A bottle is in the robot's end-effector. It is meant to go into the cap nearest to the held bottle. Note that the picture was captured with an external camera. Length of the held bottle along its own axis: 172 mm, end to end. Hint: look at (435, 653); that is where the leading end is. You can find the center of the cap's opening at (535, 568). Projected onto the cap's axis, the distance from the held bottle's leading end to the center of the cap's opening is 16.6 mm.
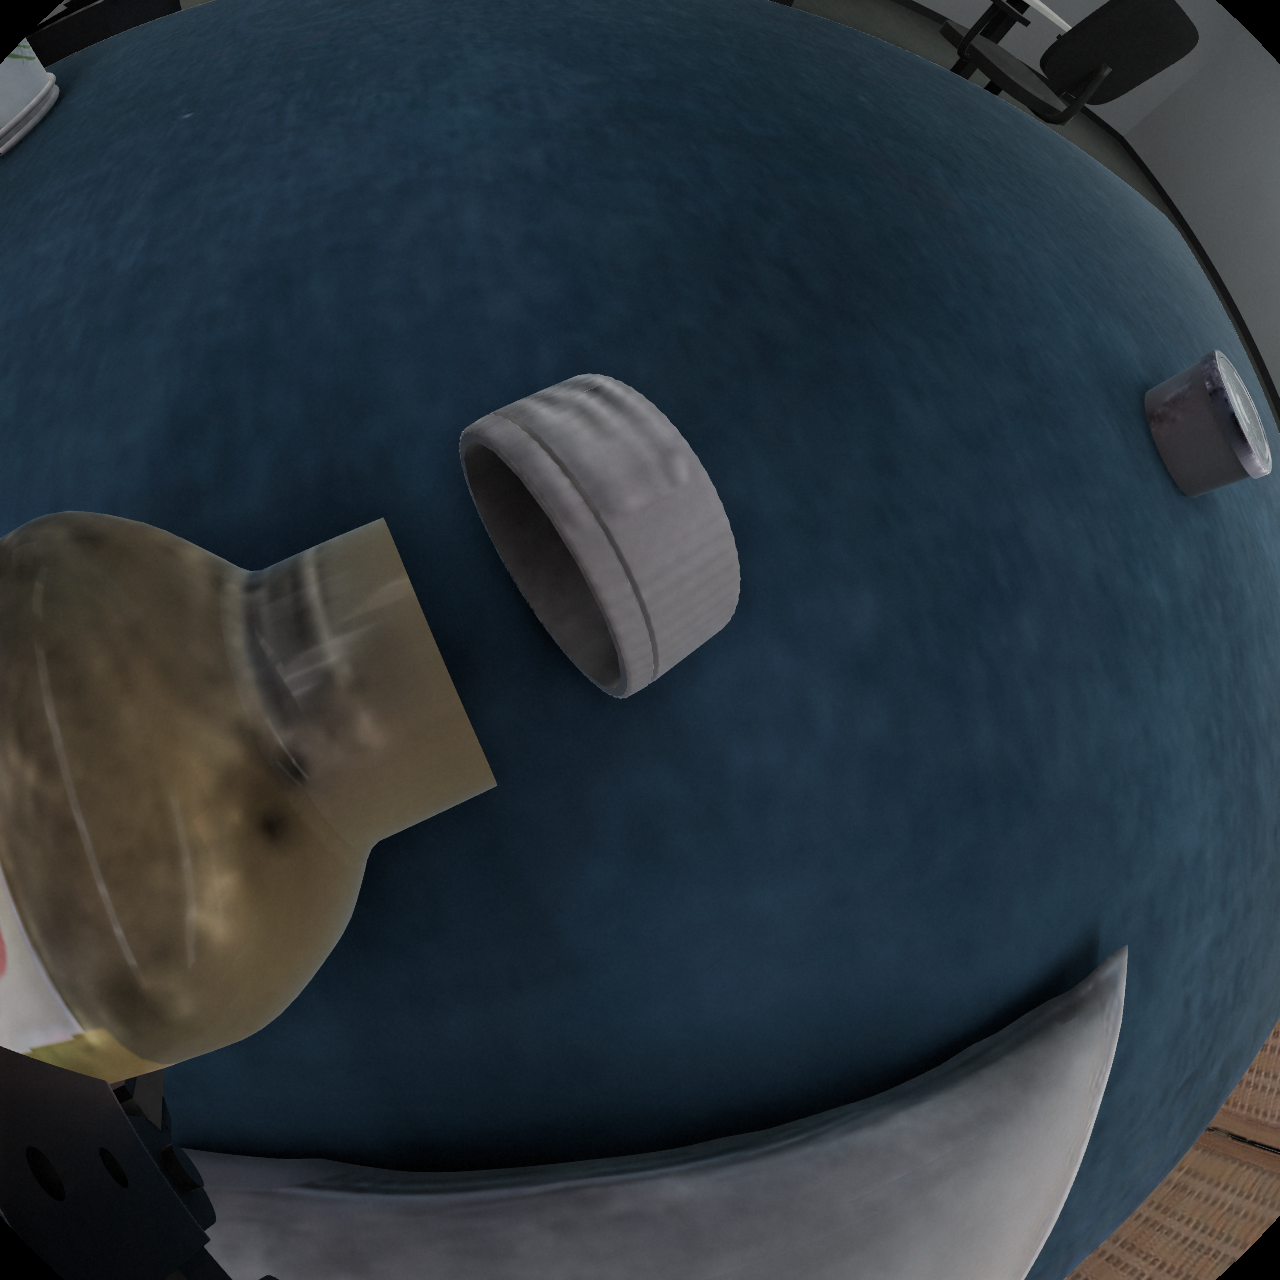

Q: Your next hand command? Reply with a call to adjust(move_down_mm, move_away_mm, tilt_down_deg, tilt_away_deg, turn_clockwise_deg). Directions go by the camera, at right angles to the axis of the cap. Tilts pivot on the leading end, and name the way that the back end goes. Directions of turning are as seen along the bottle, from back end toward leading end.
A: adjust(-2.3, 2.6, 9, 2, 0)
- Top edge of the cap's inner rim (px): (464, 449)
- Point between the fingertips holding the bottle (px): (6, 865)
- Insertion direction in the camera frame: [0.79, -0.54, 0.29]
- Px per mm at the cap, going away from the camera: 1.6
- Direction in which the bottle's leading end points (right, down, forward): [0.85, -0.39, 0.34]
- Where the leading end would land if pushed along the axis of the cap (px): (548, 581)
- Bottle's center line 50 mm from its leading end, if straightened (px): (144, 859)
